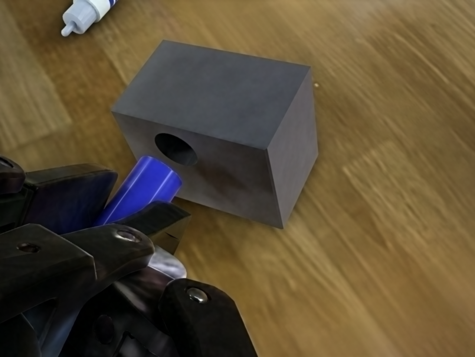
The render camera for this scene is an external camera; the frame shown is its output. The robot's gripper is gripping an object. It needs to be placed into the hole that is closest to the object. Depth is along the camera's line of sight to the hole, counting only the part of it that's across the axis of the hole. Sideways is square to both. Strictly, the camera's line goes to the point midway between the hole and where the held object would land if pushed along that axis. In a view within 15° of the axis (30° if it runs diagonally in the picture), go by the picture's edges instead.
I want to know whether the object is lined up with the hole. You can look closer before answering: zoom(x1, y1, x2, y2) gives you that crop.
zoom(100, 100, 240, 240)
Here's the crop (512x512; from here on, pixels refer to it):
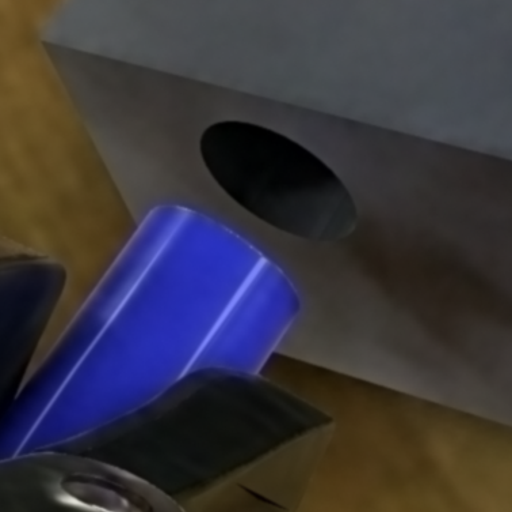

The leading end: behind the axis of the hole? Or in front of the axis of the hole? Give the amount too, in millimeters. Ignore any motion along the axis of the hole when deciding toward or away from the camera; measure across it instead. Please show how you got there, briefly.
Leading end at (225, 260), hole at (278, 182)
Gap along the axis ≈ 10.5 mm
Pushed straight in, it lands at (286, 165)
Its miss has a component of 19.4 px toward the viewer
Scale that way ≈ 5.59 px/mm
Offset = 19.4 / 5.59 = 3.5 mm
=> In front, 3.5 mm

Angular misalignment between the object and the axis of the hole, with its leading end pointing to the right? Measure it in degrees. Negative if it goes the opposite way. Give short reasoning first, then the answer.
Leading end at (225, 260)
10 mm back along its center line: (157, 358)
If it were straight, that would be at (163, 357)
The difference has a component of 4.2 px to the left
At about 12.72 px/mm, that's 4.2 / 12.72 = 0.3 mm
Its back end leans asin(0.3 / 10) = 2° that way, so its leading end points to the right
=> 2

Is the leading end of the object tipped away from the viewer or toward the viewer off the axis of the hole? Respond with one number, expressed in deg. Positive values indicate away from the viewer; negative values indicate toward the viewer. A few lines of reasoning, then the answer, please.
Leading end at (225, 260)
10 mm back along its center line: (157, 358)
If it were straight, that would be at (163, 357)
The difference has a component of 5.4 px away from the viewer
At about 4.74 px/mm, that's 5.4 / 4.74 = 1.1 mm
Its back end leans asin(1.1 / 10) = 6° that way, so its leading end points toward the viewer
=> -6
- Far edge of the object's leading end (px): (211, 283)
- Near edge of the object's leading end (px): (241, 235)
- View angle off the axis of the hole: 62 deg
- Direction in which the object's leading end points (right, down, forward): [0.49, -0.78, 0.38]
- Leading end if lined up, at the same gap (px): (218, 276)
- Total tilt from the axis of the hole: 7 deg
